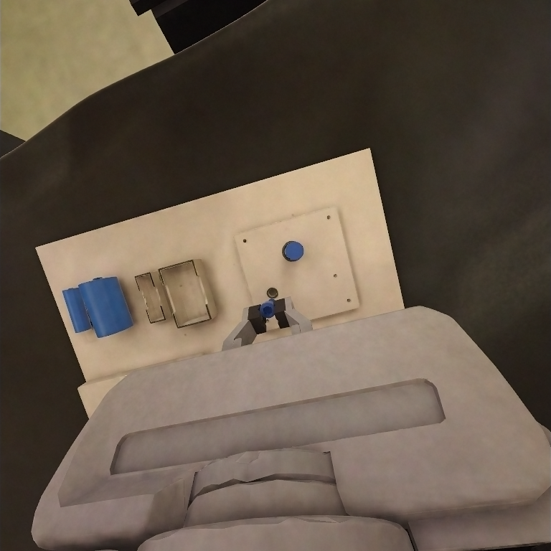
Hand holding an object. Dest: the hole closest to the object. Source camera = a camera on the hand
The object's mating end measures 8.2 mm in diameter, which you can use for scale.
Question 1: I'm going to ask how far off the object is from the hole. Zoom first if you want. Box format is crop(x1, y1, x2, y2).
crop(230, 260, 330, 360)
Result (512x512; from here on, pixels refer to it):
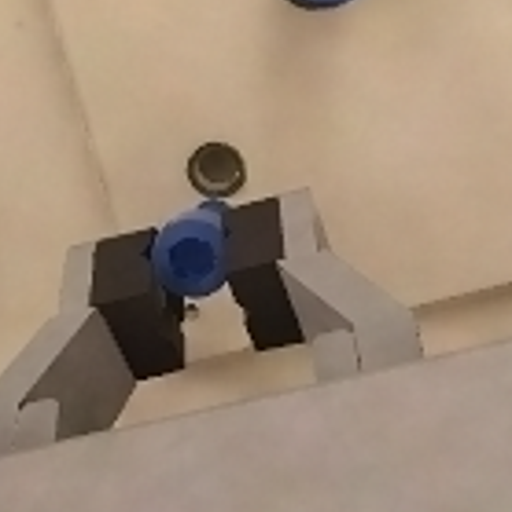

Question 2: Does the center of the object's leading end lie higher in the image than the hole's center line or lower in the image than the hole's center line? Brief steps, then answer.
Leading end at x=214, y=220, hole at x=216, y=170
Gap along the axis ≈ 31.6 mm
Pushed straight in, it lands at x=222, y=184
Its miss has a component of 14.4 px toward the bottom of the picture
Scale that way ≈ 4.66 px/mm
Offset = 14.4 / 4.66 = 3.1 mm
=> Lower

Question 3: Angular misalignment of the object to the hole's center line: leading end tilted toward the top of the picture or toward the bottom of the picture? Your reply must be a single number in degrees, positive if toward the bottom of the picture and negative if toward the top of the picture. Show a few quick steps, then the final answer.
Leading end at x=214, y=220
20 mm back along its center line: x=198, y=246
If it were straight, that would be at x=207, y=249
The difference has a component of 2.9 px toward the top of the picture
At about 6.0 px/mm, that's 2.9 / 6.0 = 0.5 mm
Its tail end leans asin(0.5 / 20) = 1° that way, so its leading end points toward the bottom of the picture
=> 1

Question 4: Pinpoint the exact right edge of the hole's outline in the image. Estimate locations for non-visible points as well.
x=238, y=170

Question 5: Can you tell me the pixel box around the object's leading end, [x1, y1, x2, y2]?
[191, 198, 236, 242]

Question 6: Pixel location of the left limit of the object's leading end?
x=191, y=219

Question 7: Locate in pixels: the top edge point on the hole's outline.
x=216, y=149

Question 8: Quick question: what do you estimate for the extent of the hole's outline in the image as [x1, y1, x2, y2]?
[195, 149, 238, 191]

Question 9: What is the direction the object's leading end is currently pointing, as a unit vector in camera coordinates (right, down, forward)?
[0.11, -0.08, 0.99]

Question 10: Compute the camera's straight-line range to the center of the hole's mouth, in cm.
22.3 cm

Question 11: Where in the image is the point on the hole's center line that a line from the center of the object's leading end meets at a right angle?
x=208, y=203
